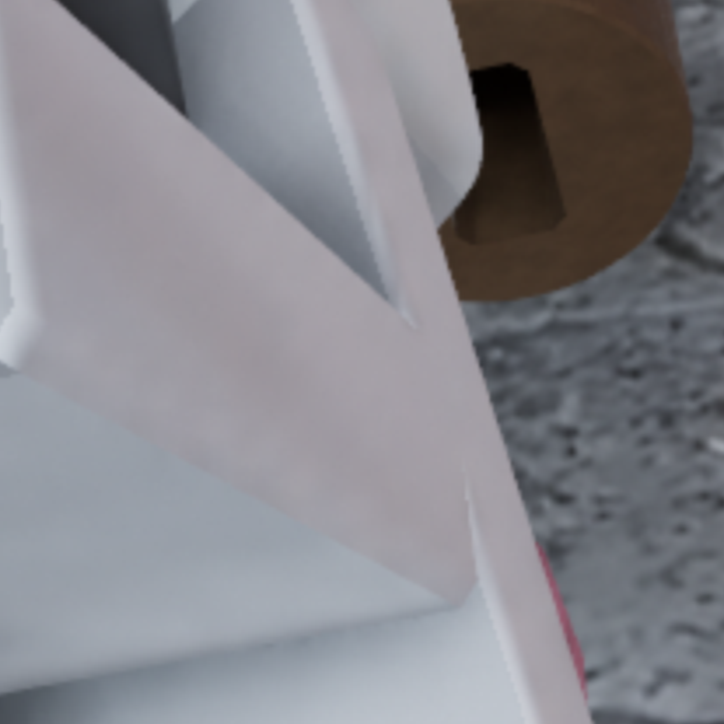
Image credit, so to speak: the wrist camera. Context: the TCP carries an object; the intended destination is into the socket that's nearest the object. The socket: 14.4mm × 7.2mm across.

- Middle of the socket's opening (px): (492, 156)
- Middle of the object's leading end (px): (513, 606)
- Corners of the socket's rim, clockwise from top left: (412, 83), (525, 59), (569, 226), (460, 249)
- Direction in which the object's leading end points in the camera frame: [0.03, -0.50, 0.87]
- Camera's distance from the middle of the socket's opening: 23.4 cm
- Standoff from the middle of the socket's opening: 31.9 mm
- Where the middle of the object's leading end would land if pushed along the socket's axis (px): (471, 240)
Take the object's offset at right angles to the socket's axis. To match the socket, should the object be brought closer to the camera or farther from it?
Closer
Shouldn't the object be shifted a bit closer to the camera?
Yes
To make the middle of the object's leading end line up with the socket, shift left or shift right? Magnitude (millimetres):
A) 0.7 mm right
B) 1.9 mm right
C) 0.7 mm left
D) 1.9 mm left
B
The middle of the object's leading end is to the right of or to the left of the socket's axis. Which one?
Left
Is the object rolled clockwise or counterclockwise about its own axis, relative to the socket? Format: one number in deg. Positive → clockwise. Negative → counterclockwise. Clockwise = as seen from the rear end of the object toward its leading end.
-5
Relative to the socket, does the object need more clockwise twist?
Yes.
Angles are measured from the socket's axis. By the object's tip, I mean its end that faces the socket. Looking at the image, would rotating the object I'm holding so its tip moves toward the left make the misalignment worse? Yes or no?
No
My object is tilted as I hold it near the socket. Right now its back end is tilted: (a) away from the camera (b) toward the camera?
b
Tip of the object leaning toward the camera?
No
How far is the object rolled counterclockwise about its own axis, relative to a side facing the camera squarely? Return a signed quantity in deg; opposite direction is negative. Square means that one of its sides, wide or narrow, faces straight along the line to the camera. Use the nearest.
16
